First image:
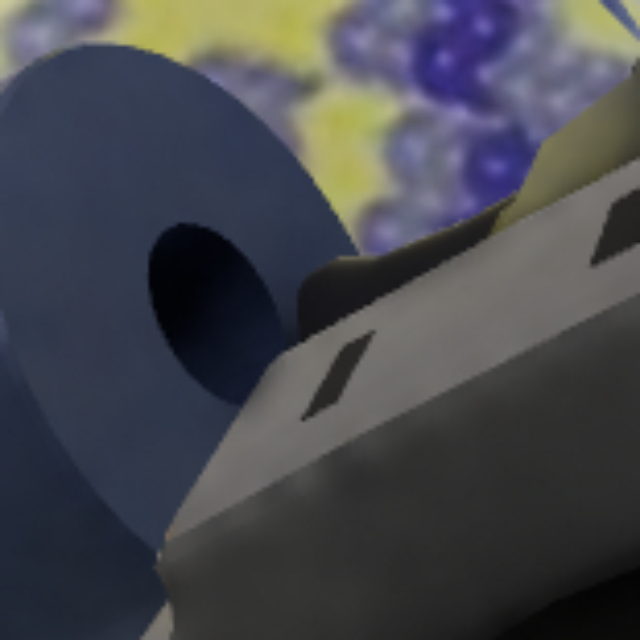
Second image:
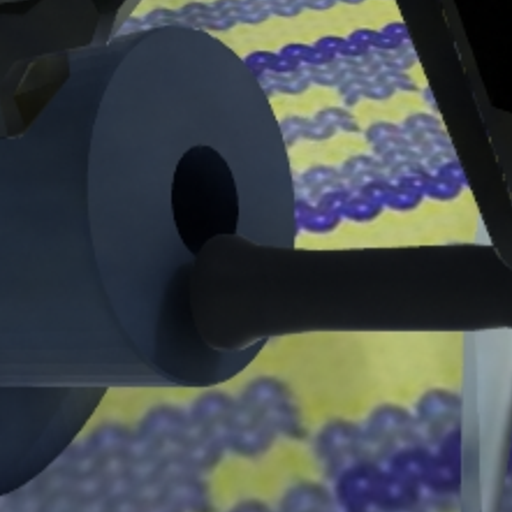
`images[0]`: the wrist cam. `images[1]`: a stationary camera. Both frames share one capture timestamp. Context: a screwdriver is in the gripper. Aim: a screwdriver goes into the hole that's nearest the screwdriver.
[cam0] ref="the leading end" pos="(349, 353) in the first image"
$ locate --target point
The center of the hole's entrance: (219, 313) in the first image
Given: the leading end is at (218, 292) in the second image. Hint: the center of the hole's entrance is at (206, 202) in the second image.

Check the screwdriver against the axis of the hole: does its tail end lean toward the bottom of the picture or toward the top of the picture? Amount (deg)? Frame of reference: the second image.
1.5 deg down

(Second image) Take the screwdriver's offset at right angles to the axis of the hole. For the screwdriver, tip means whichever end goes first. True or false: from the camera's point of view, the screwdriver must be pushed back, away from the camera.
True

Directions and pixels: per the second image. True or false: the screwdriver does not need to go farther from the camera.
False

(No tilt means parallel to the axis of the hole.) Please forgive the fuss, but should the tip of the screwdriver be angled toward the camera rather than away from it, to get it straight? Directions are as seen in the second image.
No
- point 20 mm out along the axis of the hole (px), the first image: (415, 205)
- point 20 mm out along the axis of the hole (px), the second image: (330, 189)
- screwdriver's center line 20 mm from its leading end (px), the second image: (350, 289)
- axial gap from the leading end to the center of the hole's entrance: 3.0 mm
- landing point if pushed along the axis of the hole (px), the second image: (200, 293)
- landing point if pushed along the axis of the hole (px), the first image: (321, 368)

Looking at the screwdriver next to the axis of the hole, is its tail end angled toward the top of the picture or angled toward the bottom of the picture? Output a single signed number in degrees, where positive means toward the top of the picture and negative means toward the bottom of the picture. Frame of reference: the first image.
0.7

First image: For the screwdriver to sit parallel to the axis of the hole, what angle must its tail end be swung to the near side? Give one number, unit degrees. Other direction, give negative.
2.0
